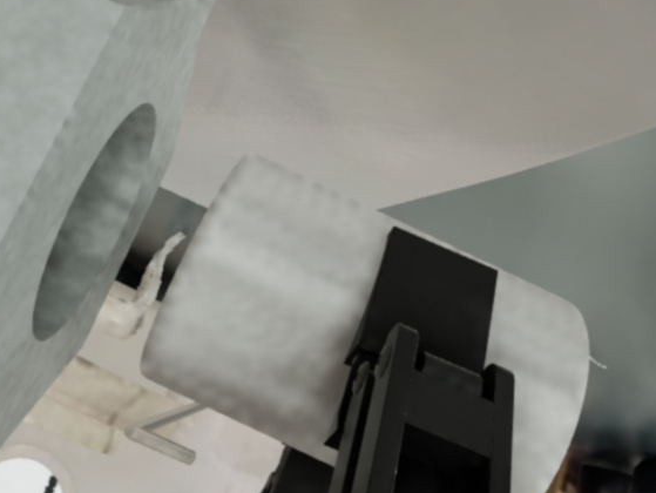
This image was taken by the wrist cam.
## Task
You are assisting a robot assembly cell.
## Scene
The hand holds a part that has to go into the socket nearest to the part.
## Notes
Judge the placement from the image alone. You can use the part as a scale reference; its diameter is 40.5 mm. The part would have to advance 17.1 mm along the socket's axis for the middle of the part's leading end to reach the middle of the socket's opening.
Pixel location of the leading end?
[194, 258]
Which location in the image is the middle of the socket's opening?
[100, 220]
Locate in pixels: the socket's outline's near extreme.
[69, 207]
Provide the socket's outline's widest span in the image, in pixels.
262 px
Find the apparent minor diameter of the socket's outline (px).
57 px
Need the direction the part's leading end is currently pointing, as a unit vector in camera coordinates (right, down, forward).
[-0.90, -0.43, 0.00]
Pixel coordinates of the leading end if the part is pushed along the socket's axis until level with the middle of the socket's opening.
[100, 219]
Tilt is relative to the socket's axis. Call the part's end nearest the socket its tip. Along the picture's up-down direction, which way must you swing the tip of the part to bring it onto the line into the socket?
Downward
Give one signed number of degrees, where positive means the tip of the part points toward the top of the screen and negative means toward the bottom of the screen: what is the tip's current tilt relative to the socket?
3
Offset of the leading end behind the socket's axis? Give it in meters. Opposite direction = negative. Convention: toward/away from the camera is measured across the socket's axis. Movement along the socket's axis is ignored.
-0.0004
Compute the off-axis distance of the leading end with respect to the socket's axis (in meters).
0.0004 m
